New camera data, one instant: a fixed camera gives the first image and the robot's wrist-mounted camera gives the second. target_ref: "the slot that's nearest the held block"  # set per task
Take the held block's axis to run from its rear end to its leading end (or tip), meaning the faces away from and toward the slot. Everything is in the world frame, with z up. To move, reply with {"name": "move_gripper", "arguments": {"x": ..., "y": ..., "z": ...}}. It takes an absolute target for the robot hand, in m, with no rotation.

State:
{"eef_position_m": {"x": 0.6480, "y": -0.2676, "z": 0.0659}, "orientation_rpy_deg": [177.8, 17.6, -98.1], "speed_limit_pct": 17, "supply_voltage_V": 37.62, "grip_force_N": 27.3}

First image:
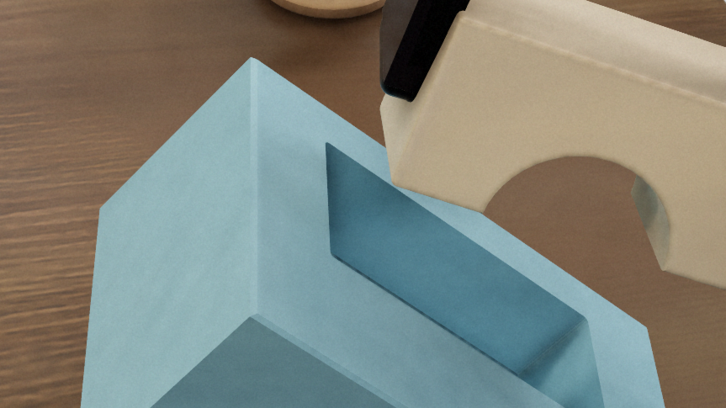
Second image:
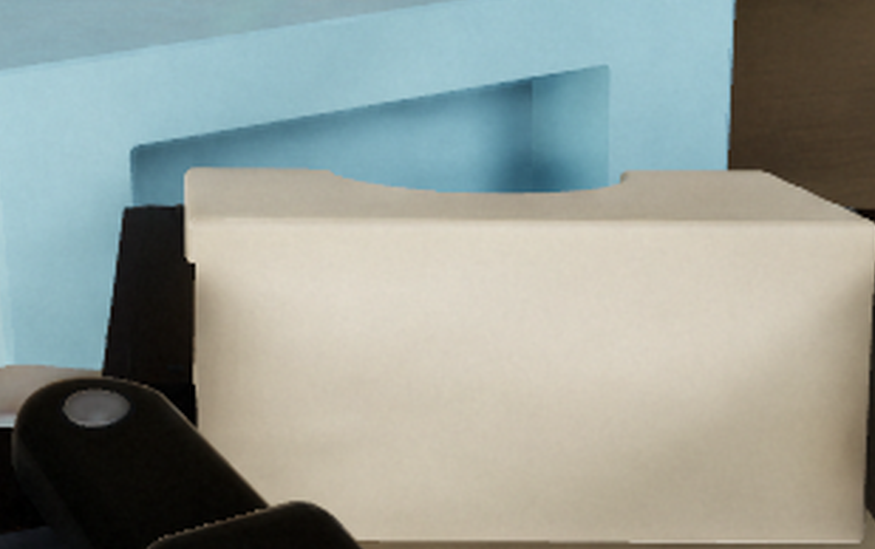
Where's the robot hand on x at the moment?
0.6480
